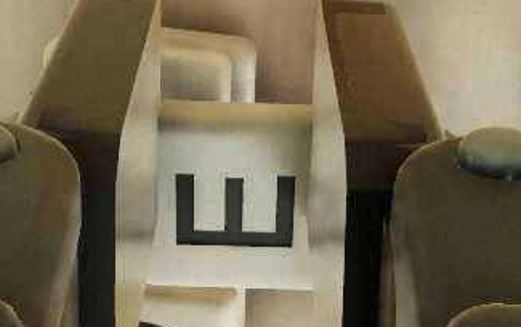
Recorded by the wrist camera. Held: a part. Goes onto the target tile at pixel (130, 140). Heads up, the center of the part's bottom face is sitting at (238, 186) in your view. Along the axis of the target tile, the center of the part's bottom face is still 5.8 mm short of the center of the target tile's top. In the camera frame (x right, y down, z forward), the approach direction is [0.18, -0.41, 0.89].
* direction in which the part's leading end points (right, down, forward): [-0.02, -0.51, 0.86]
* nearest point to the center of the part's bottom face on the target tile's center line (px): (111, 164)
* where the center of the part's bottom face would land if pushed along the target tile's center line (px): (252, 161)

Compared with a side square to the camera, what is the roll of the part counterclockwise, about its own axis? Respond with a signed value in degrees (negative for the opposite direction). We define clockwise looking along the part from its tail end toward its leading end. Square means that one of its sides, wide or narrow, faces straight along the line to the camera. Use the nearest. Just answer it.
2

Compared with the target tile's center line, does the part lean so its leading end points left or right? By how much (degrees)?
12° left

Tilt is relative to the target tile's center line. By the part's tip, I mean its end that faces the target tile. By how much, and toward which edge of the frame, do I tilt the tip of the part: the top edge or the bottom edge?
6° toward the bottom edge

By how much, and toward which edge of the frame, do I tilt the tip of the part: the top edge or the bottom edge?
6° toward the bottom edge

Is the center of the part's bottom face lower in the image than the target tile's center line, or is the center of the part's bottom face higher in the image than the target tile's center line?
lower

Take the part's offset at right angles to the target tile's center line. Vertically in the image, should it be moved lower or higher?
Higher

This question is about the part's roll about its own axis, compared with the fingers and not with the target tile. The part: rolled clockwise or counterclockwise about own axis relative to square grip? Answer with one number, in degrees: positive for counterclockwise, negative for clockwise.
1
